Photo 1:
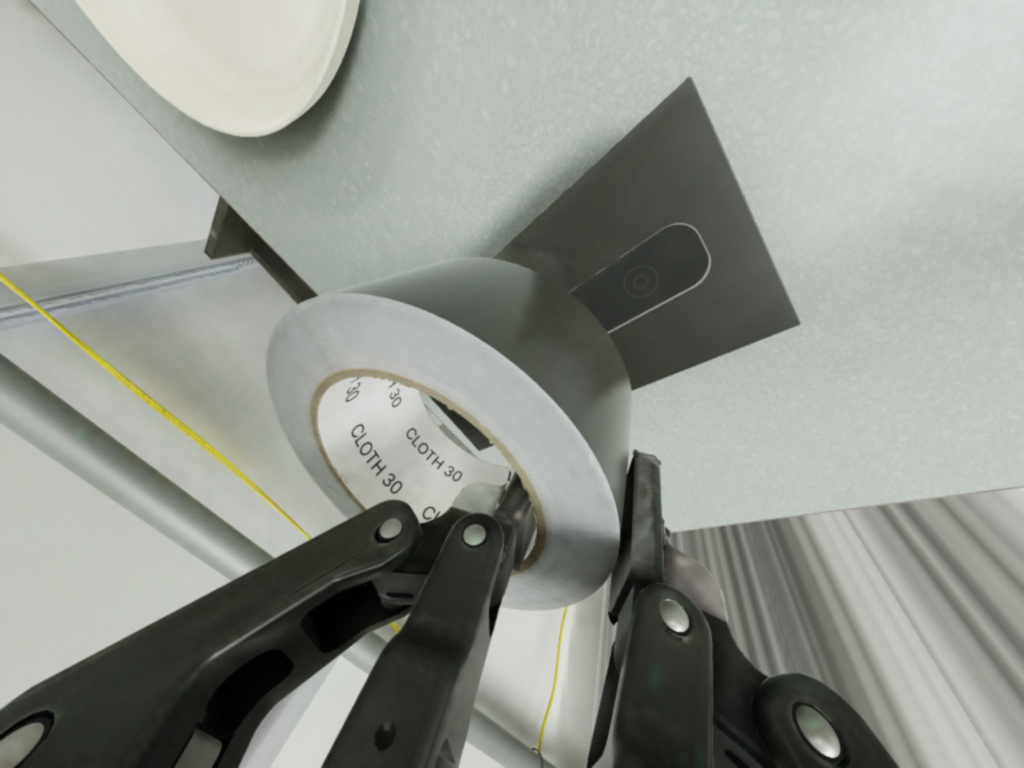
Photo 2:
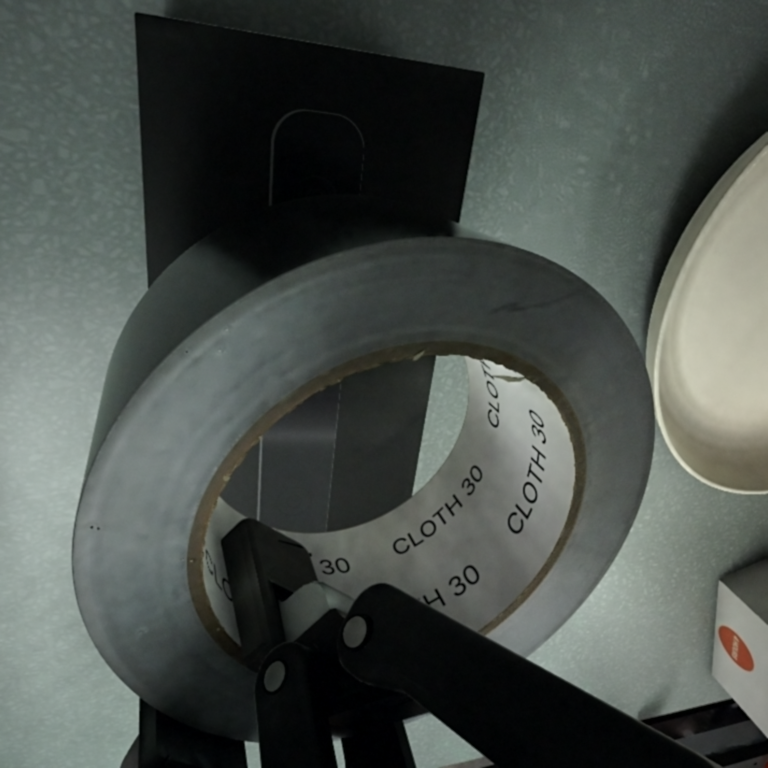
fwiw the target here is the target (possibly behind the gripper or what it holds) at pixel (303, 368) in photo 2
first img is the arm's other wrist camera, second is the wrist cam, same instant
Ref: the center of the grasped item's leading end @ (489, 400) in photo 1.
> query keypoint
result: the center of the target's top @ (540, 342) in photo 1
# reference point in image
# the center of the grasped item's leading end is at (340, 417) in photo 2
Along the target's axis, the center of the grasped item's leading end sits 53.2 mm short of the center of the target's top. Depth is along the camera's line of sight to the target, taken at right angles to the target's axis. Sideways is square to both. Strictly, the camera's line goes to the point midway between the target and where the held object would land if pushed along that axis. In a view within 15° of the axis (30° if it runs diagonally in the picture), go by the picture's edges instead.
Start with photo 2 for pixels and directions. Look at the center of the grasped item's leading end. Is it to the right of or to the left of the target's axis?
Right

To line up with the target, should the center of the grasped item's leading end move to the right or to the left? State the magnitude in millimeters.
5.5 mm left

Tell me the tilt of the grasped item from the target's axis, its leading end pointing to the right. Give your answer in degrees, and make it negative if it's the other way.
-4

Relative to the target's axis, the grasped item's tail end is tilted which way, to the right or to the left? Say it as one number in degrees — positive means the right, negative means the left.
+4

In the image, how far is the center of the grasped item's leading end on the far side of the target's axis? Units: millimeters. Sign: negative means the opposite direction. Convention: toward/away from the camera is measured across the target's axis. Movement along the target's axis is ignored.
-7.4

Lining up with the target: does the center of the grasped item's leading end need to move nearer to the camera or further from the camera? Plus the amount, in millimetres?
7.4 mm further
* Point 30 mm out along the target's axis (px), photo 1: (523, 369)
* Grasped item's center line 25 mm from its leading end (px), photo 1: (459, 436)
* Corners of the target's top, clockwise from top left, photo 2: (132, 9), (487, 70), (400, 571), (161, 596)
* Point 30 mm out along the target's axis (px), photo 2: (316, 407)
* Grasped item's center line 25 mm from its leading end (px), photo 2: (368, 468)
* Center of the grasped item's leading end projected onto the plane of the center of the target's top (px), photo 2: (311, 344)
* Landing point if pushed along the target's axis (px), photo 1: (525, 347)
